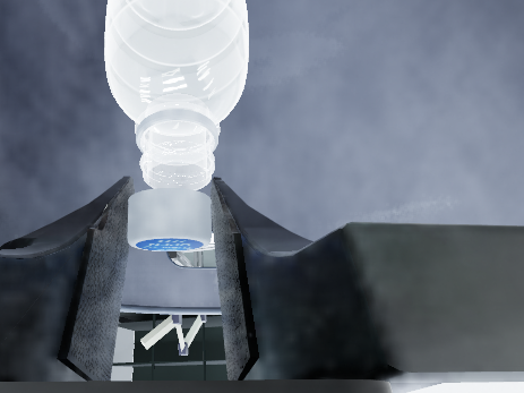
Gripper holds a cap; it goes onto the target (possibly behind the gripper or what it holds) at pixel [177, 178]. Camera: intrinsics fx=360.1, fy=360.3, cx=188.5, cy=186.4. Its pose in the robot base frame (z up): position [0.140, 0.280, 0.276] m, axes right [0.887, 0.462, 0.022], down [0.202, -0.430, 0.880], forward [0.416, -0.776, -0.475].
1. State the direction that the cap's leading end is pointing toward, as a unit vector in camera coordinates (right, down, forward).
[-0.02, -0.94, 0.34]
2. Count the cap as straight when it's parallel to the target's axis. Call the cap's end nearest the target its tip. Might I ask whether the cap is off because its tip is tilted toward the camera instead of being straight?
Yes
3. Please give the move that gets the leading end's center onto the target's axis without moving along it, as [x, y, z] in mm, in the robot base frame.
[-1.4, 9.5, 0.0]
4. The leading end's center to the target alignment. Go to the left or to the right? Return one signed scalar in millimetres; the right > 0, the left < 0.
+2.8
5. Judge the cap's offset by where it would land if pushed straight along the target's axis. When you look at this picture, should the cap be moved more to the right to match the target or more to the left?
right
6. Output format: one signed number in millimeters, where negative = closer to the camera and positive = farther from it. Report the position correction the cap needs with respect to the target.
-9.1
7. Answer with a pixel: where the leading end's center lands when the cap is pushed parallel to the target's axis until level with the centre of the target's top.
(169, 190)
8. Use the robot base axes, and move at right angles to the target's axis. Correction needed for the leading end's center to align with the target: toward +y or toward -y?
+y
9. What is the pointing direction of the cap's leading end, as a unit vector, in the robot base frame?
[-0.06, 0.13, -0.99]
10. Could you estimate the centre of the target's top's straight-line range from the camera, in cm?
13.0 cm
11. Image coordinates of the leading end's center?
(169, 201)
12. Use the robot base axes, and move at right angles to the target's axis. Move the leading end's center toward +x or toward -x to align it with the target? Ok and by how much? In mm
-x, 1.4 mm
